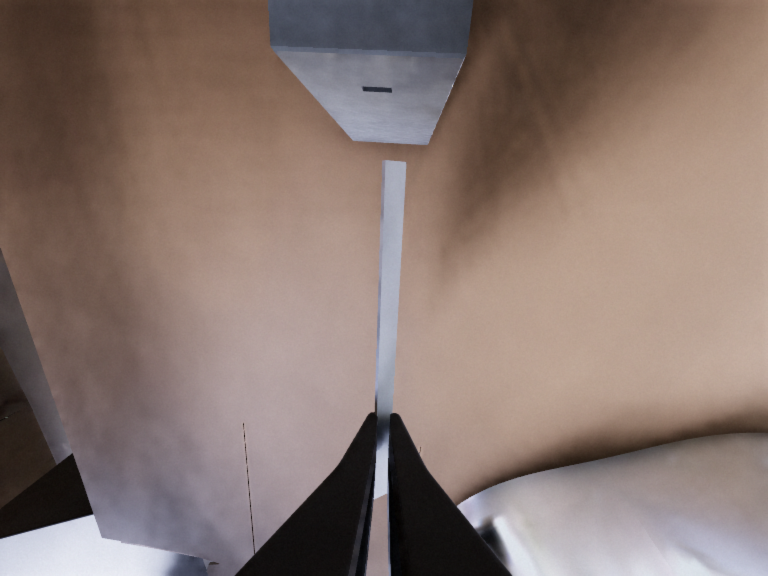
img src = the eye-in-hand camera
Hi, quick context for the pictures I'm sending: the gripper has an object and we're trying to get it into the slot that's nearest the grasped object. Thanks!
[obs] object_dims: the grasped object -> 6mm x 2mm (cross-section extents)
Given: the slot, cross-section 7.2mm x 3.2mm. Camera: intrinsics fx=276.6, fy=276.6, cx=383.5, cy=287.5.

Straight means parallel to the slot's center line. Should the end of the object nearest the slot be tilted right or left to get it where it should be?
right
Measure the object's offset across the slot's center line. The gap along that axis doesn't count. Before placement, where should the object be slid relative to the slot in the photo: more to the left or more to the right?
It should be slid more to the left.
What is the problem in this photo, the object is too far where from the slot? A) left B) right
B
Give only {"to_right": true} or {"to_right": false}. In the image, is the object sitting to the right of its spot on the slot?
{"to_right": true}
